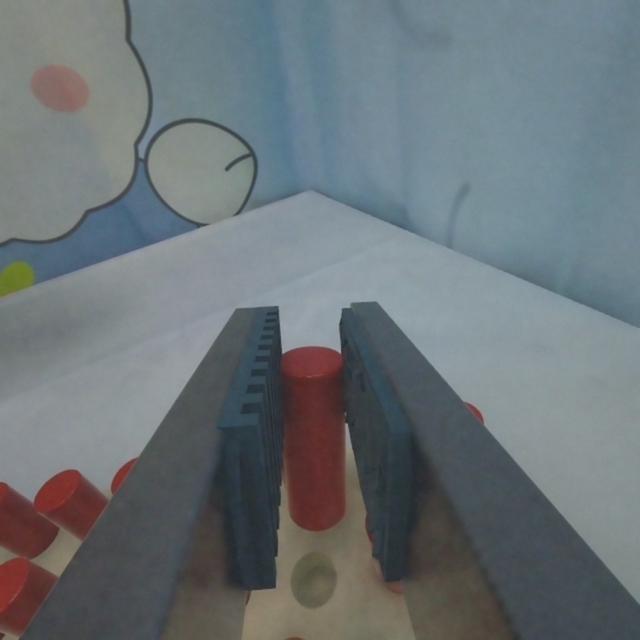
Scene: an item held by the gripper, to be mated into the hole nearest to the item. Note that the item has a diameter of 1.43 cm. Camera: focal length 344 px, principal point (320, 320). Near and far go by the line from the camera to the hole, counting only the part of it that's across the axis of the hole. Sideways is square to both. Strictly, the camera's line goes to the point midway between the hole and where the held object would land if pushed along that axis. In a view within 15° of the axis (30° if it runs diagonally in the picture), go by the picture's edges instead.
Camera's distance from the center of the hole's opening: 13.0 cm
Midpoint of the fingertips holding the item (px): (309, 356)
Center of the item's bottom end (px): (317, 506)
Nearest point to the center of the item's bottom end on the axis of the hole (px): (283, 526)
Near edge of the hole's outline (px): (324, 603)
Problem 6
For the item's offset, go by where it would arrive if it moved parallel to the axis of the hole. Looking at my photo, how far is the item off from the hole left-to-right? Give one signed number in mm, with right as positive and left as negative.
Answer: +9 mm
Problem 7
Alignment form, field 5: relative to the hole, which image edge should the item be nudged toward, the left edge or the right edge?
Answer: Left edge
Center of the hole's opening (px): (313, 578)
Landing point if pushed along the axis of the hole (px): (339, 561)
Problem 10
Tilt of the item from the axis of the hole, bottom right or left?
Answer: Left
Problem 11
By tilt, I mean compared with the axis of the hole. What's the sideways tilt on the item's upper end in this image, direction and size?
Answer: Right, 16°
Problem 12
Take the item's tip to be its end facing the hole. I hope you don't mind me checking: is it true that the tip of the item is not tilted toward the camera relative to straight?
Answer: No
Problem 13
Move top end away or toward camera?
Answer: toward
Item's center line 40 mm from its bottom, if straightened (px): (274, 401)
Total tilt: 19°
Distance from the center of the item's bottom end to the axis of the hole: 9 mm
